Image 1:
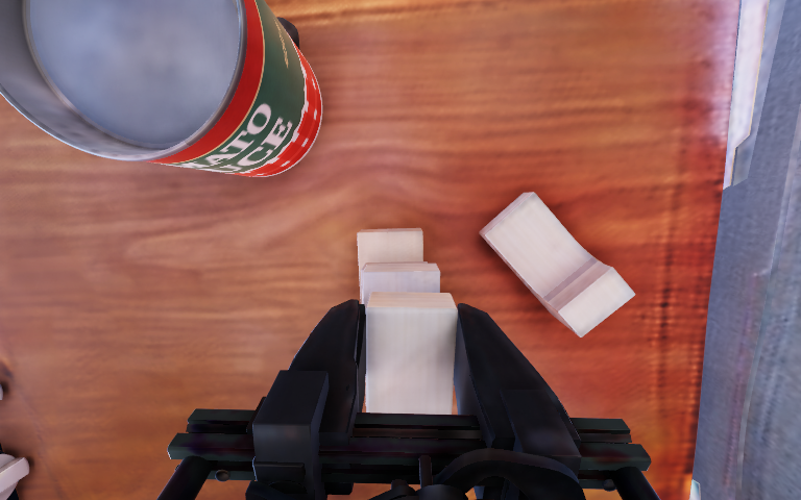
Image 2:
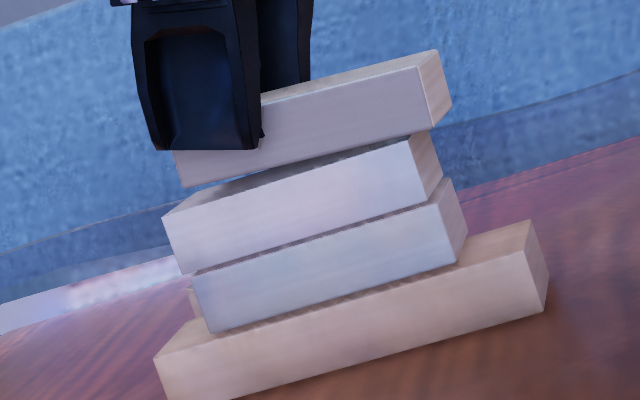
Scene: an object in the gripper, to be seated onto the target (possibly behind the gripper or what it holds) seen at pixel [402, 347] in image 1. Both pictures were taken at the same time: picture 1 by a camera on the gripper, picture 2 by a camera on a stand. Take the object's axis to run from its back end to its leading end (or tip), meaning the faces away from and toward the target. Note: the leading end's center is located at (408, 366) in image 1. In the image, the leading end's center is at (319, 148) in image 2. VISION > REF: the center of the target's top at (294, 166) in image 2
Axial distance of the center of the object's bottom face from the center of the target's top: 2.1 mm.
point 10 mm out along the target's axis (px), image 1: (402, 360)
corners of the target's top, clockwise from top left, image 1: (361, 271), (441, 270), (440, 417), (366, 418)
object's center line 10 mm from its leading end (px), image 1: (409, 382)
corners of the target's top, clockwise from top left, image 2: (158, 218), (194, 190), (425, 117), (408, 139)
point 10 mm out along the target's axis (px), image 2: (280, 126)
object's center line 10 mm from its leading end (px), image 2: (308, 107)
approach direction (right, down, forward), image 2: [0.33, 0.93, 0.15]
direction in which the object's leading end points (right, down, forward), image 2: [0.27, 0.95, 0.16]
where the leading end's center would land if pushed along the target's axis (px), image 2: (322, 156)
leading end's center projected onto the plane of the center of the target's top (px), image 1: (408, 363)

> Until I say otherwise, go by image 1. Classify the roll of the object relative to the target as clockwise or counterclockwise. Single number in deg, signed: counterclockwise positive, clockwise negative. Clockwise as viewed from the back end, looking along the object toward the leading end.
-2

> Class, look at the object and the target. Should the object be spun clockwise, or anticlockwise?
anticlockwise

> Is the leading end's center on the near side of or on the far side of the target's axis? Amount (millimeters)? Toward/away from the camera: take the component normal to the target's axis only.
far side, 7 mm

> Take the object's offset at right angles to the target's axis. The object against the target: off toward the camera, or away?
away

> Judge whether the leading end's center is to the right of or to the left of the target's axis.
right

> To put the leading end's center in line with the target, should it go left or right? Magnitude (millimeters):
left, 2 mm

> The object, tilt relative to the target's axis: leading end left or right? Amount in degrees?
0°

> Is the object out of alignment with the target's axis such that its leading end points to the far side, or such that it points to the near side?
near side

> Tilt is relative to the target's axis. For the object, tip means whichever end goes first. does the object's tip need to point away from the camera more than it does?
yes

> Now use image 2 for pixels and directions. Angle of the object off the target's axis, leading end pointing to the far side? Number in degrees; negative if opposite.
1
